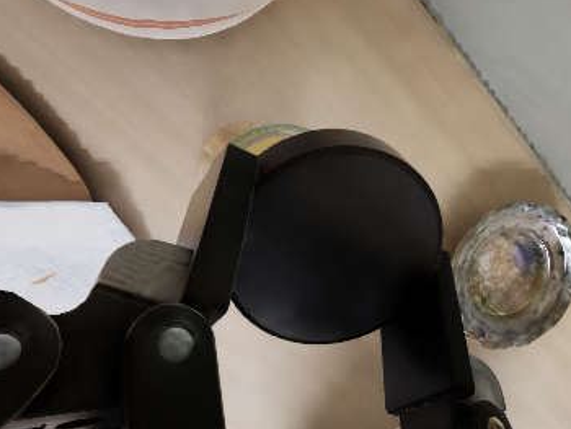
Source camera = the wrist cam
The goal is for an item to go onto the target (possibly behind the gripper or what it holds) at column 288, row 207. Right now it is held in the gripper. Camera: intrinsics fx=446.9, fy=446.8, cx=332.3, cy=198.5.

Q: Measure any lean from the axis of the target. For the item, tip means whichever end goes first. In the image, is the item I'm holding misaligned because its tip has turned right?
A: Yes
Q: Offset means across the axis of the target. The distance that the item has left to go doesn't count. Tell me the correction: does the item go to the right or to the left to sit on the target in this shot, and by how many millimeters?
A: To the left, 4.1 millimeters
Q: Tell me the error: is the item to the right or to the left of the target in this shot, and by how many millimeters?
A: To the right, 4.1 millimeters
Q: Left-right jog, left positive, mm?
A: 4.1 mm
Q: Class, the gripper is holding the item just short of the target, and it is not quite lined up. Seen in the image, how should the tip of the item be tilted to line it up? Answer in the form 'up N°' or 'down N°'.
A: down 14°
